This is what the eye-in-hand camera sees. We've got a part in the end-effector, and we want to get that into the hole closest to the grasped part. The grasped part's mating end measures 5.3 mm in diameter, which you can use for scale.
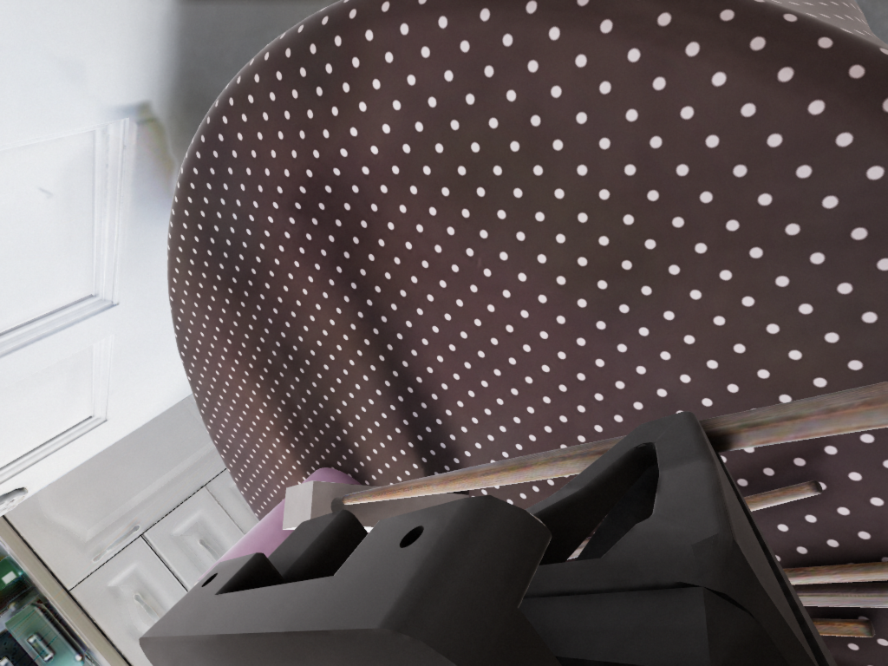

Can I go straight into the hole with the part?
No. Tilt the part's tail end 4 deg farther from the camera, pivoting on its leading end. Move the part 2.4 mm down in the image and 1.9 mm closer to the camera. Then push it straight in.
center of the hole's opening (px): [339, 506]
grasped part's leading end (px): [345, 499]
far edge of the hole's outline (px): [347, 504]
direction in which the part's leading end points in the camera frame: [-0.58, 0.31, 0.76]
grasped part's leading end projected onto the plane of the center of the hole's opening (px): [342, 500]
